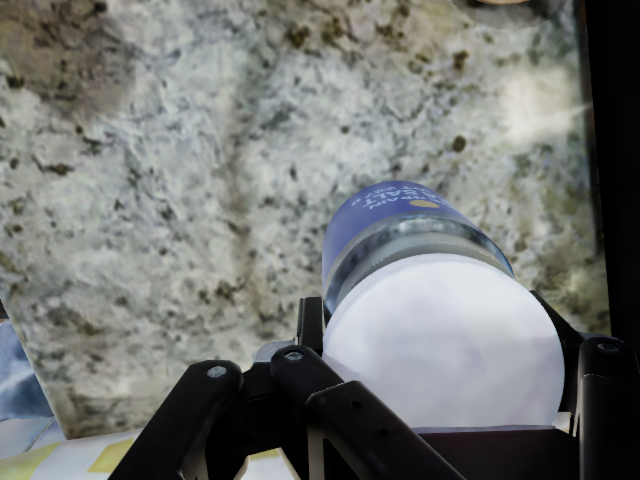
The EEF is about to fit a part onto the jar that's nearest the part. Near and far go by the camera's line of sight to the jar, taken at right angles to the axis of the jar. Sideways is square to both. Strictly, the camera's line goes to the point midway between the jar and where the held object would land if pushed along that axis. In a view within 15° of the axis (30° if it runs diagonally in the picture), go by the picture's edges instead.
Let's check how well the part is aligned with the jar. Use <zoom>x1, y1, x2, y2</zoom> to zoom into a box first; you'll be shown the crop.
<zoom>190, 120, 550, 480</zoom>
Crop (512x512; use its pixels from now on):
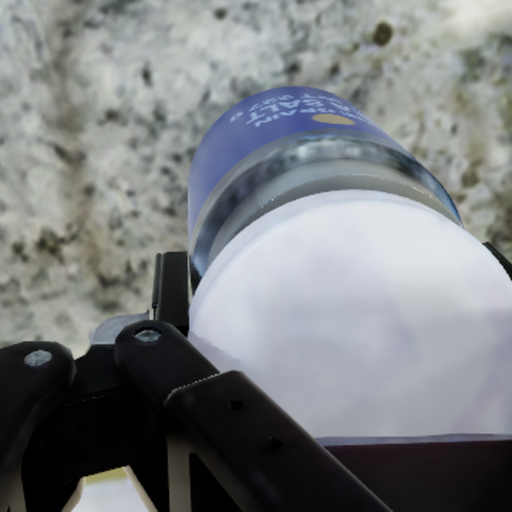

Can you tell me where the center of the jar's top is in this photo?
(343, 305)

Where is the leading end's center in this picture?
(345, 350)

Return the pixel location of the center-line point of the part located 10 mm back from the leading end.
(357, 371)

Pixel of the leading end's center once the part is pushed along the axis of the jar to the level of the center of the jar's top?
(336, 329)

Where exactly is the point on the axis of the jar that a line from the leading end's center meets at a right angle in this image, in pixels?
(353, 324)

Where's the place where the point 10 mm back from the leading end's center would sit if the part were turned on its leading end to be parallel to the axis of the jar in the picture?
(358, 378)

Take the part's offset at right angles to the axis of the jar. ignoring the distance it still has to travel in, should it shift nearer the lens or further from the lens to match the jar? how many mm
nearer the lens, 4.7 mm

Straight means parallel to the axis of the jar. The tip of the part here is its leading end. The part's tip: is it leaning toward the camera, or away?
away

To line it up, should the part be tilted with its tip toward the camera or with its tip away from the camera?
Tilt it 8° with its tip toward the camera.
